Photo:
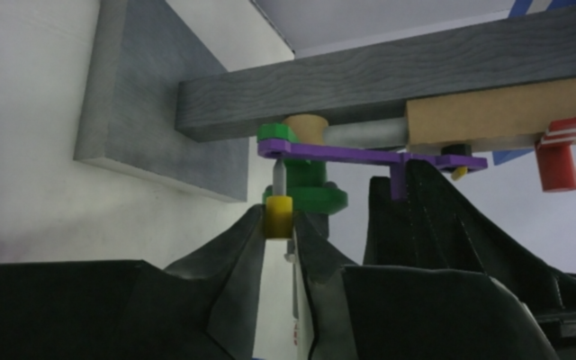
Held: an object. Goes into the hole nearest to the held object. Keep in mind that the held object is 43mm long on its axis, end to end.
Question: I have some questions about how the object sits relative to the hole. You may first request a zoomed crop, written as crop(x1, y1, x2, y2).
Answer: crop(220, 130, 320, 230)
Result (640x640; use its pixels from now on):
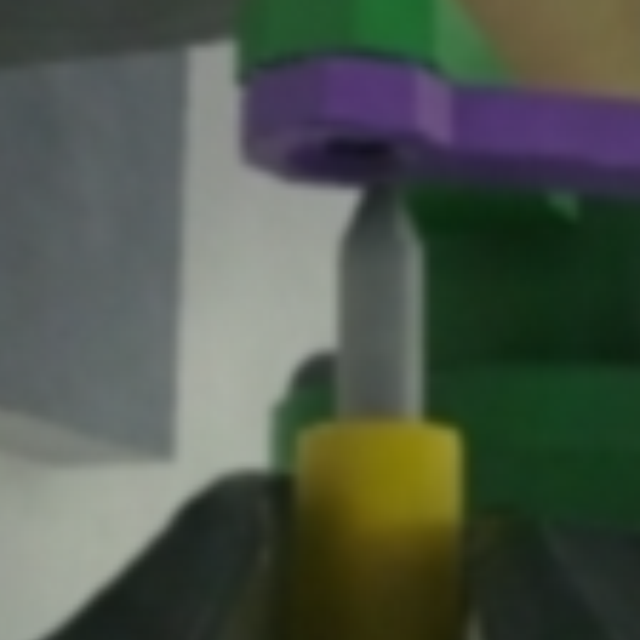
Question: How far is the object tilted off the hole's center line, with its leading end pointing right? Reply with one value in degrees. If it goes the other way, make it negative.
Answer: 0
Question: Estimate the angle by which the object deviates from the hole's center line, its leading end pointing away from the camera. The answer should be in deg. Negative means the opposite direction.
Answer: 5
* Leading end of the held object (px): x=381, y=185
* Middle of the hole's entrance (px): x=349, y=158
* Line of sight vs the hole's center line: 73 degrees
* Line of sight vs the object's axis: 69 degrees
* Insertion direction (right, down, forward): [0.01, -0.98, 0.21]
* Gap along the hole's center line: 2.2 mm
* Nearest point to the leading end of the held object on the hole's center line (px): x=348, y=183
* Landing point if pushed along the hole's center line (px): x=381, y=160
